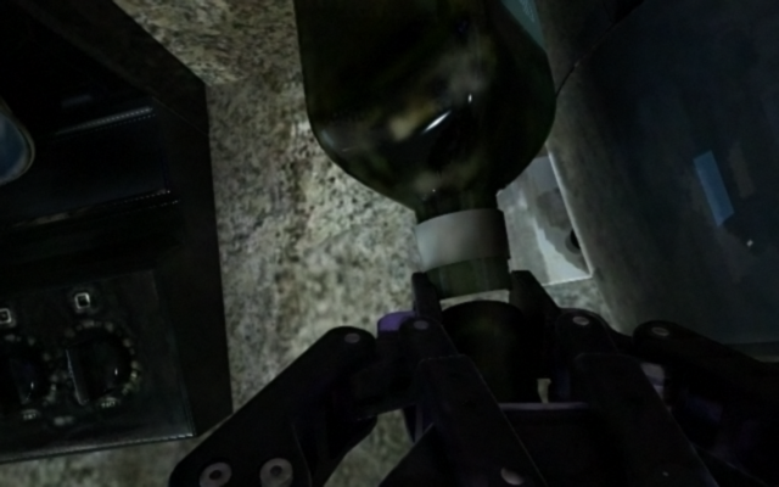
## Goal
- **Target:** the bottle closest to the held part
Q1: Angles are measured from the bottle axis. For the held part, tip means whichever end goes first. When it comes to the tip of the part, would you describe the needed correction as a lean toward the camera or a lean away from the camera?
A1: Toward
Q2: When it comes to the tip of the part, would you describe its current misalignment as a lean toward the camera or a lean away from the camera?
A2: Away
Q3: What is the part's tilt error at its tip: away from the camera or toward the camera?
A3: The tip is off by 27° away from the camera.
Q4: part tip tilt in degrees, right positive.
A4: 2
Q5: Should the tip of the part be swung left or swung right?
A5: It should be swung left.
